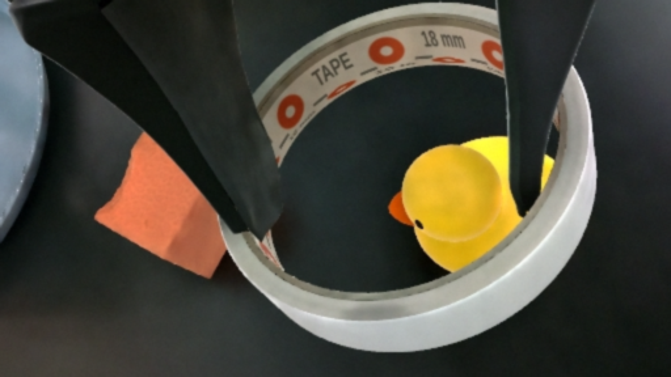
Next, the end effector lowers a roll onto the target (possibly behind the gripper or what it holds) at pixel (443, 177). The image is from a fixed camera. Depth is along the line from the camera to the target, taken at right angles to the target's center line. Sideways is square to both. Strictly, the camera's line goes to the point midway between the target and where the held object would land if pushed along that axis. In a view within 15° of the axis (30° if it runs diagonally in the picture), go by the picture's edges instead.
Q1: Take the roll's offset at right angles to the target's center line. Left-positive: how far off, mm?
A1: 9 mm
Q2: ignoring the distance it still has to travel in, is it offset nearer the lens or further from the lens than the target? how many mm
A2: nearer the lens, 2 mm
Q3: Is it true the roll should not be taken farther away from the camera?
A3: No
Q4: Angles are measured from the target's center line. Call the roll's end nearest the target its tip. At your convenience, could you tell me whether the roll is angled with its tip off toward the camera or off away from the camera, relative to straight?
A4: Toward
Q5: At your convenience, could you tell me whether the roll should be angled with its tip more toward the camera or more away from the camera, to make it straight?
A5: Away
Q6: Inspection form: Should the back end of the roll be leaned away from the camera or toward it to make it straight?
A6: The back end should be leaned 13.0° toward the camera.
